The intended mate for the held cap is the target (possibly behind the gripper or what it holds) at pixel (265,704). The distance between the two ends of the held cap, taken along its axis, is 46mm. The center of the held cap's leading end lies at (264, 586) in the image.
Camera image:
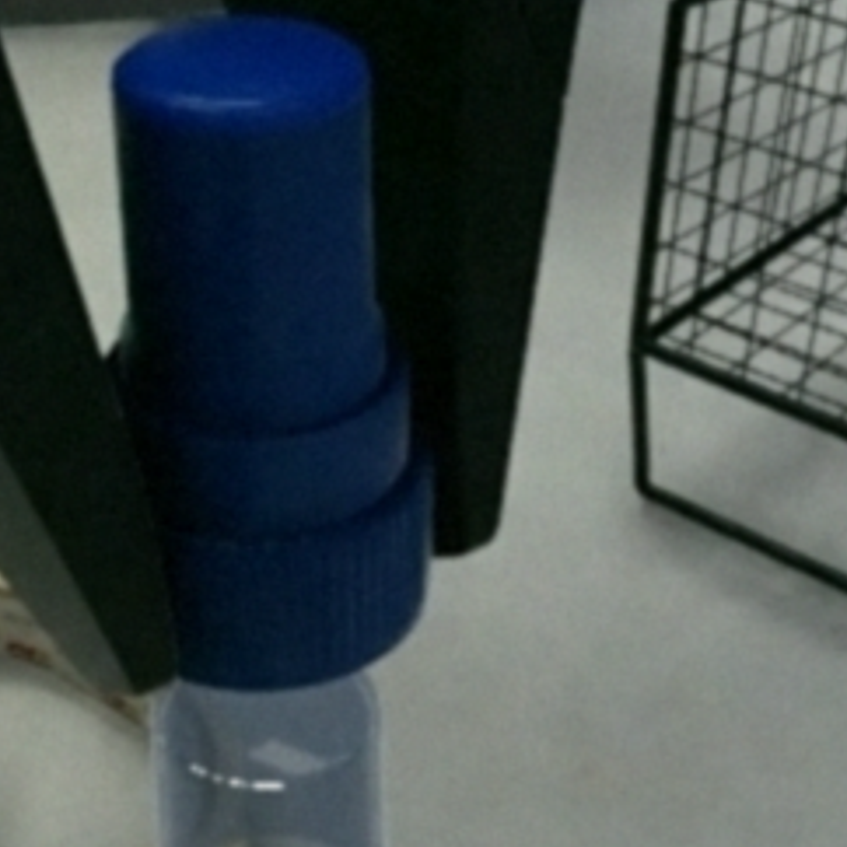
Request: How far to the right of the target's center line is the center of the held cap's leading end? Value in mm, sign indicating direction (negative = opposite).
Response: 0.3
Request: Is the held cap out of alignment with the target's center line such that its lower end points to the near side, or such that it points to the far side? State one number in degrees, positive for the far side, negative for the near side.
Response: -0.7
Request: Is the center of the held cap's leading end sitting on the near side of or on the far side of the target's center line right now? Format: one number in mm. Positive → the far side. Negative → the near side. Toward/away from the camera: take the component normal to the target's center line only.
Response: 3.3
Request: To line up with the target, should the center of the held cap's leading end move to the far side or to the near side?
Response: near side
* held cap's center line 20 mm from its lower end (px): (254, 382)
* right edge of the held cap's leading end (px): (427, 579)
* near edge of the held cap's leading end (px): (269, 694)
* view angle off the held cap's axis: 52.3°
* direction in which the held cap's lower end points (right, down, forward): [0.02, 0.76, 0.65]
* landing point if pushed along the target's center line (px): (268, 679)
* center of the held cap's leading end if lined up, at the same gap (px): (261, 611)
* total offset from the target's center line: 3.3 mm
